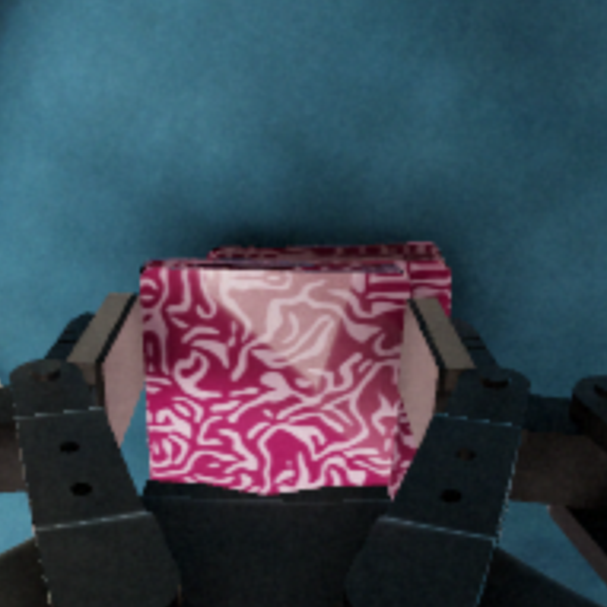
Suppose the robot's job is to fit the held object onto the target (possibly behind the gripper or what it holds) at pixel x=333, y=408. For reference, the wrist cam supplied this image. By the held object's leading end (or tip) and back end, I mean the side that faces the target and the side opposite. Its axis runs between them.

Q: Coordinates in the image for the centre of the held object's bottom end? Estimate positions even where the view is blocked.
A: x=268, y=428
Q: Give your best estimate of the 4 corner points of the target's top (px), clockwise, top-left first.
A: x=207, y=258, x=453, y=260, x=435, y=523, x=240, y=512
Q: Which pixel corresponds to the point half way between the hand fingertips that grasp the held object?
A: x=271, y=343
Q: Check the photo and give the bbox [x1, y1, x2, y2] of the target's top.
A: [207, 258, 453, 523]
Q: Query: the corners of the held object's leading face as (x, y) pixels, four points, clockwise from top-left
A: x=140, y=254, x=407, y=261, x=370, y=555, x=157, y=548
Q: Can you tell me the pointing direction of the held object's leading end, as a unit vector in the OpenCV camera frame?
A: [0.04, -0.20, 0.98]
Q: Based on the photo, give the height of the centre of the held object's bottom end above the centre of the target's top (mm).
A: 19 mm
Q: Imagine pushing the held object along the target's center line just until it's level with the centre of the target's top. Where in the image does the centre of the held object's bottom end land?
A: x=282, y=382
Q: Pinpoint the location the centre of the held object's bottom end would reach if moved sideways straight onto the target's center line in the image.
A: x=324, y=455
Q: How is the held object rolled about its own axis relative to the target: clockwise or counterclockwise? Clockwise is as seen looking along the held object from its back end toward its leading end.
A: Clockwise
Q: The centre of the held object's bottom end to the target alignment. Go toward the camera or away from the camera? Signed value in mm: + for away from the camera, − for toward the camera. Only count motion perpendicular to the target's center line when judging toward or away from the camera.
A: 5
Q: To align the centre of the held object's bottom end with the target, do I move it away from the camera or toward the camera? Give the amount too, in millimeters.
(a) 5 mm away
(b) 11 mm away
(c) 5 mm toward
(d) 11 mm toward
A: a
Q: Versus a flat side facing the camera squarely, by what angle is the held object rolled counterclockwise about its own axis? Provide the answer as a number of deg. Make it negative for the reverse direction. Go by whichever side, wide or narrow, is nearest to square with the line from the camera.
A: 0
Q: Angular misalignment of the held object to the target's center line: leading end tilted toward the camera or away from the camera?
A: Away
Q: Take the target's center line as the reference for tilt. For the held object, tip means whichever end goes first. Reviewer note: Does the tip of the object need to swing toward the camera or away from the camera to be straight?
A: The tip needs to swing 7° toward the camera.
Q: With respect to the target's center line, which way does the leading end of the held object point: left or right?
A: Left
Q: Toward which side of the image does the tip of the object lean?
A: Left
